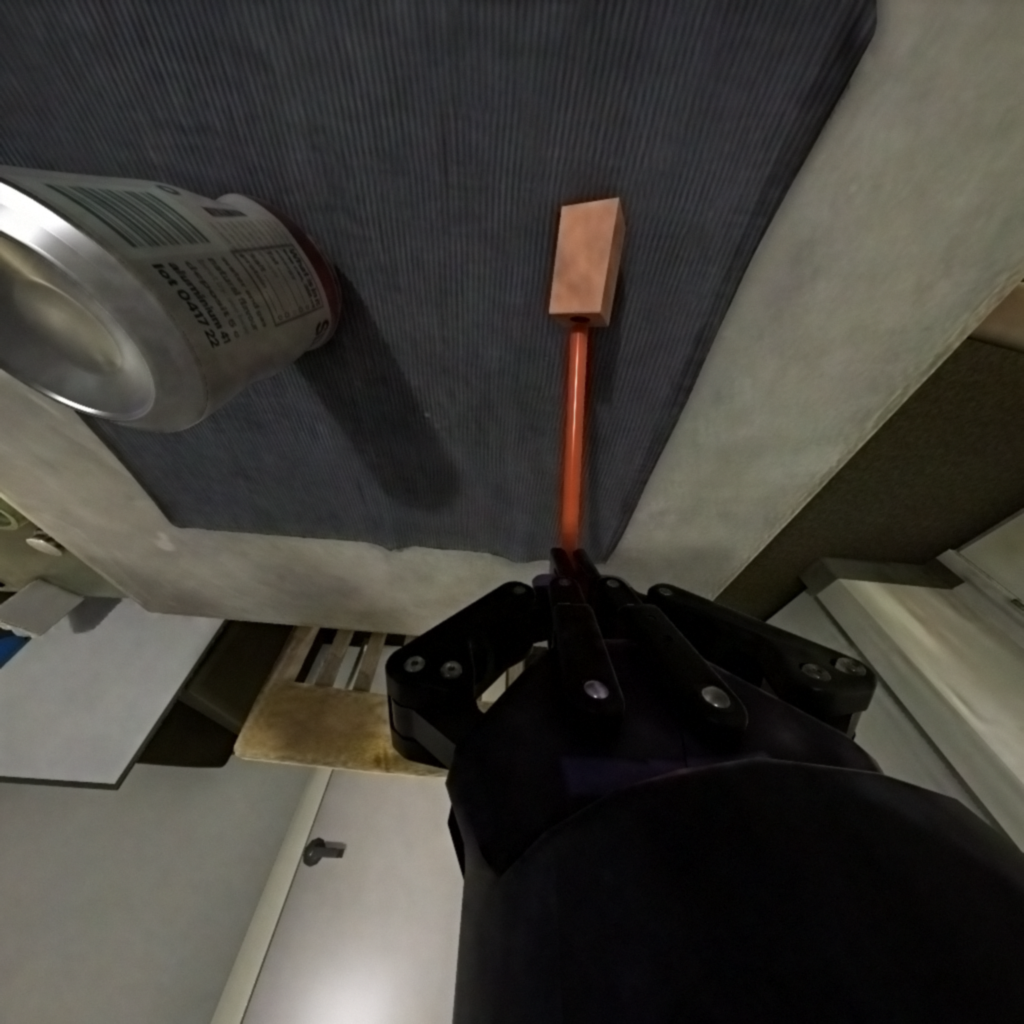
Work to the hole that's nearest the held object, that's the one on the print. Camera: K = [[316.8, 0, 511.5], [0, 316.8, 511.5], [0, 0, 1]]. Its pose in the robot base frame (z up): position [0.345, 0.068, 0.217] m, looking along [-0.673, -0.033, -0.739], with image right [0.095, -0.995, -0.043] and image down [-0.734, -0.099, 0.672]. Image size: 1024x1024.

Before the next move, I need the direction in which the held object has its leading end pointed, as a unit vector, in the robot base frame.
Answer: [0.81, 0.08, -0.58]
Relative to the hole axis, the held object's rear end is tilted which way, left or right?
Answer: Right
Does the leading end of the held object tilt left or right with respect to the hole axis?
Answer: Left
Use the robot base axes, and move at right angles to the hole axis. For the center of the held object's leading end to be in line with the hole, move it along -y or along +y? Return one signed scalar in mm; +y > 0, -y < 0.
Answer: 1.5
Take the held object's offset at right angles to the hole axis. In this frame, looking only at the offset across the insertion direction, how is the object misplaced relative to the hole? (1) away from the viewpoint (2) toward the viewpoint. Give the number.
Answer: 1
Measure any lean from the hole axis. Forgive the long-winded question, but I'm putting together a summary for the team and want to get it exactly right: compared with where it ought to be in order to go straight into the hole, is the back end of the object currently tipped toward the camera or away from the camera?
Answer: Toward
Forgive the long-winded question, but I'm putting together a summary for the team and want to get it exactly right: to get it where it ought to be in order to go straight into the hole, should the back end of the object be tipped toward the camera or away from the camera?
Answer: Away
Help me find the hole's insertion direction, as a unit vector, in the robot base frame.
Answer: [0.91, 0.00, -0.42]
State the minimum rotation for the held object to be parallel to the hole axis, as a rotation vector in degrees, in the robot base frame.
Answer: [-2, -11, -4]
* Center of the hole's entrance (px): (579, 319)
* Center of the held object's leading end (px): (579, 327)
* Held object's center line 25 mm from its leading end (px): (576, 381)
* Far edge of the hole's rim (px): (579, 322)
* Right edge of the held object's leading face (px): (587, 326)
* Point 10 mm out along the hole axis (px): (576, 343)
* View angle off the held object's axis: 67°
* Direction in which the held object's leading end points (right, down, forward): [0.03, -0.99, -0.12]
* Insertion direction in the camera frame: [0.10, -0.95, -0.30]
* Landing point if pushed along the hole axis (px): (579, 324)
